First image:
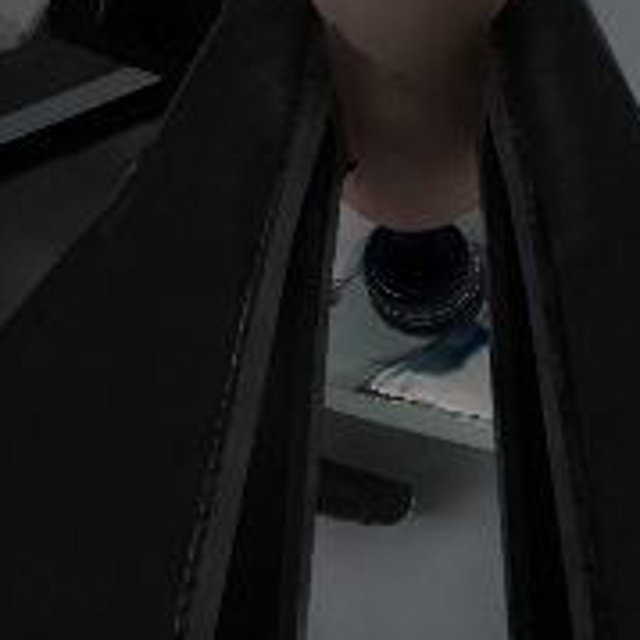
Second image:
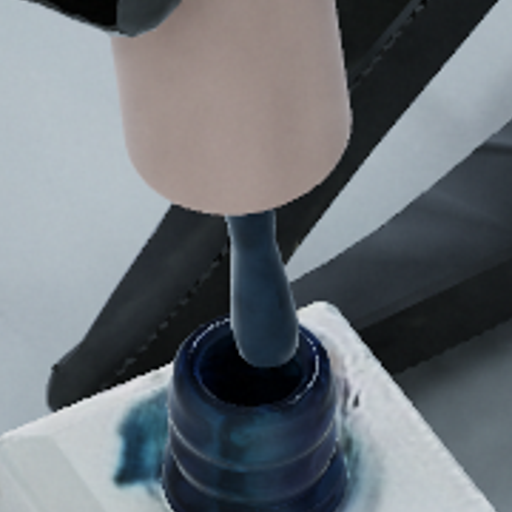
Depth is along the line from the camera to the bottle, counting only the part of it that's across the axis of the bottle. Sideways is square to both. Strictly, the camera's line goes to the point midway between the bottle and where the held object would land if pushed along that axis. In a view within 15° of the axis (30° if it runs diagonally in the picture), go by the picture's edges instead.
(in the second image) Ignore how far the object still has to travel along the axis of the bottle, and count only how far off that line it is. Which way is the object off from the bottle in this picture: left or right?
right
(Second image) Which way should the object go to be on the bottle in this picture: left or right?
left
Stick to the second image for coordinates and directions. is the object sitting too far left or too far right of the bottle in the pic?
too far right
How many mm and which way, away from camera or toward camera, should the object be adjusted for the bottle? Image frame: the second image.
1.6 mm away from the camera.
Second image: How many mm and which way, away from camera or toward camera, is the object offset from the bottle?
1.6 mm toward the camera.
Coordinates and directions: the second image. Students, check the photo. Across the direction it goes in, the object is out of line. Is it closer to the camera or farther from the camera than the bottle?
Closer
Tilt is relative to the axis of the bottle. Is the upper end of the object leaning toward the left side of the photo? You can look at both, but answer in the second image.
Yes
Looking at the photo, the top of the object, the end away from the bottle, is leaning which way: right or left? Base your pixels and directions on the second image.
left
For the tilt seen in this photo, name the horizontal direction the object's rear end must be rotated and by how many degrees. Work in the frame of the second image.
Right, 4°
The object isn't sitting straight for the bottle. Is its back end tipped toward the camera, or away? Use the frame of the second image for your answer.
Toward
